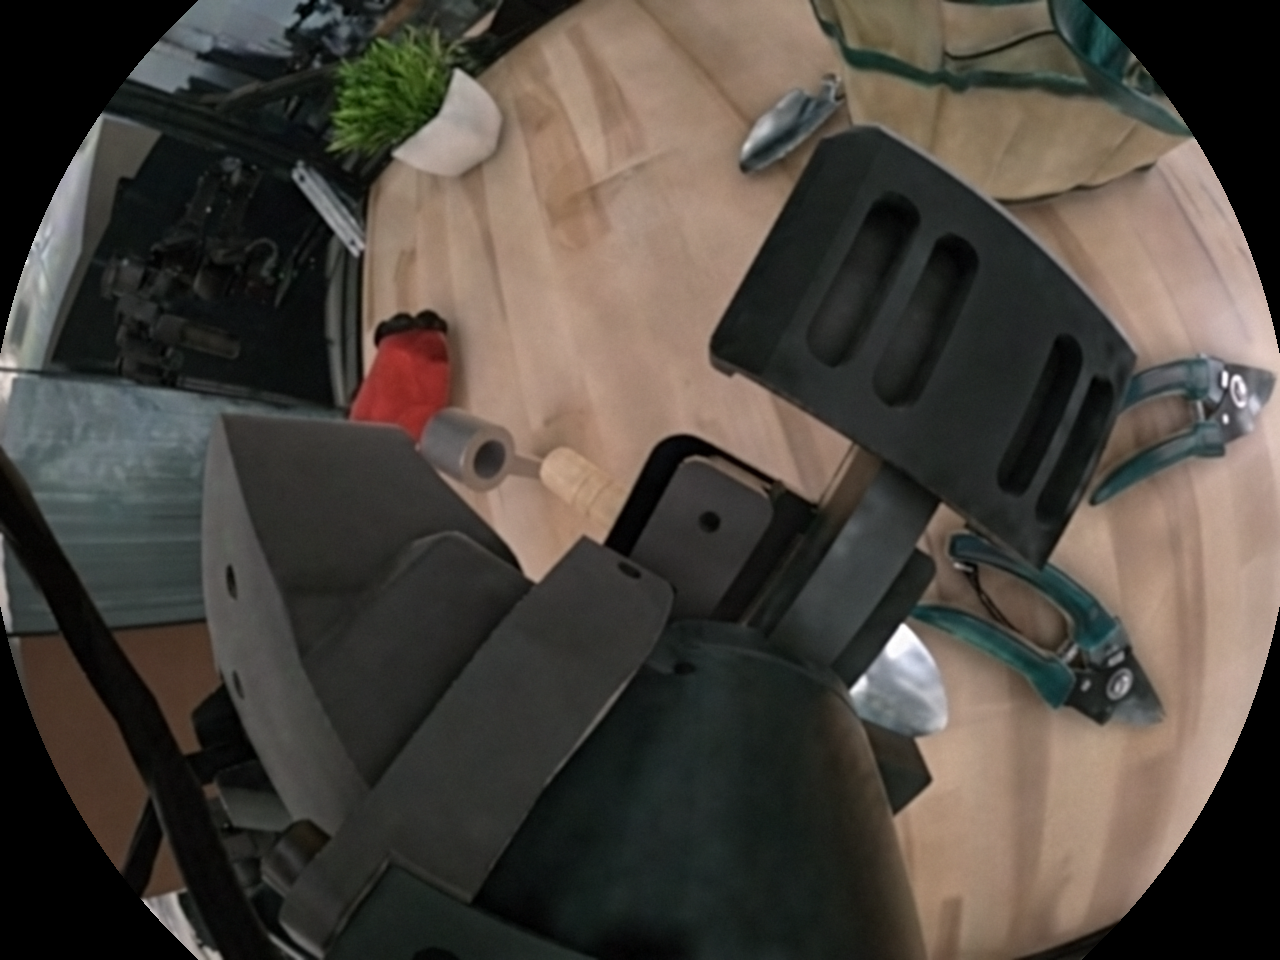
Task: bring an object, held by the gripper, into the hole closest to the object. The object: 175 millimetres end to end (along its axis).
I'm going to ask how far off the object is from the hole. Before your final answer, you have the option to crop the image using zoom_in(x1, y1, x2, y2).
zoom_in(410, 330, 640, 560)
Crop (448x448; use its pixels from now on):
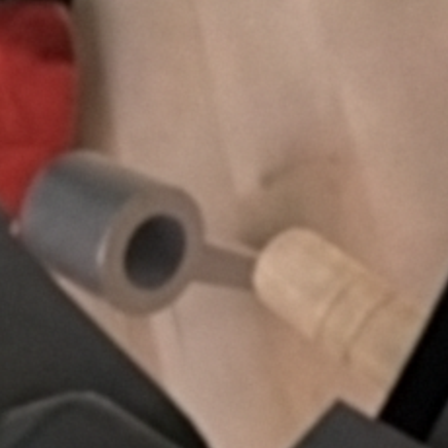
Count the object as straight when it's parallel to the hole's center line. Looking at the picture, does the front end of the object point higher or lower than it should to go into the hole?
higher
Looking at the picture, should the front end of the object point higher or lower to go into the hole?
lower
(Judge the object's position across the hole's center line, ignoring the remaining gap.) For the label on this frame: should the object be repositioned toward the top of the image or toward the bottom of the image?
Bottom
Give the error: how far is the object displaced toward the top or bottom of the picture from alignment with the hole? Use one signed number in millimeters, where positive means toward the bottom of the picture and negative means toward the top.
-9.3 mm
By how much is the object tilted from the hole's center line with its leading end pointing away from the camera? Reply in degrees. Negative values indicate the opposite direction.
-7
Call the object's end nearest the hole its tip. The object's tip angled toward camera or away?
toward
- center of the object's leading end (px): (275, 258)
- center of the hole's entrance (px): (155, 252)
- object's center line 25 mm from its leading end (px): (370, 327)
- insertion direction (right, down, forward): [-0.83, -0.33, 0.45]
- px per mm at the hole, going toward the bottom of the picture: 4.6
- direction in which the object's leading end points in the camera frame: [-0.78, -0.52, 0.35]
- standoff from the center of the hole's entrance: 30.4 mm
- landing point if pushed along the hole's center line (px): (176, 215)
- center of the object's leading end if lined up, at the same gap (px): (253, 300)
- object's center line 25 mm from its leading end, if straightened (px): (375, 301)
